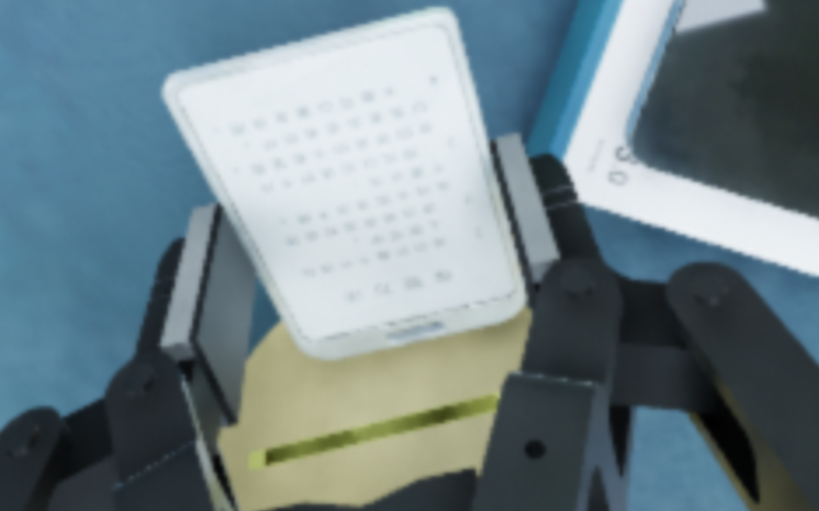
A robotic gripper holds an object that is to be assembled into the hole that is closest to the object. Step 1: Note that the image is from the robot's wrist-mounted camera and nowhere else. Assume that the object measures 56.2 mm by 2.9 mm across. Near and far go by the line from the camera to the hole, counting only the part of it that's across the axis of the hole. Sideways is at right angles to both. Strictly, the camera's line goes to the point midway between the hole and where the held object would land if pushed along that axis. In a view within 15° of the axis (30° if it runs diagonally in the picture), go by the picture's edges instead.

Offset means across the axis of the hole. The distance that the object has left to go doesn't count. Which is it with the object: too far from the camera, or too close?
Too far from the camera, 13 mm.

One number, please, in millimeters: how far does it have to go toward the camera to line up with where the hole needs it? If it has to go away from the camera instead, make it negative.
+13 mm

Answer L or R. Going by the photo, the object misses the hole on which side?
R

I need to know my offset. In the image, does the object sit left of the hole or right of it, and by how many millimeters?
Right of it, 18 mm

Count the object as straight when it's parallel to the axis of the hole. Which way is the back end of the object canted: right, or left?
It's canted right.

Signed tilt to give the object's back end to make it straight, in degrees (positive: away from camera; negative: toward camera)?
+3°

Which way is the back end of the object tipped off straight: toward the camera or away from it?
The back end is tipped toward the camera.
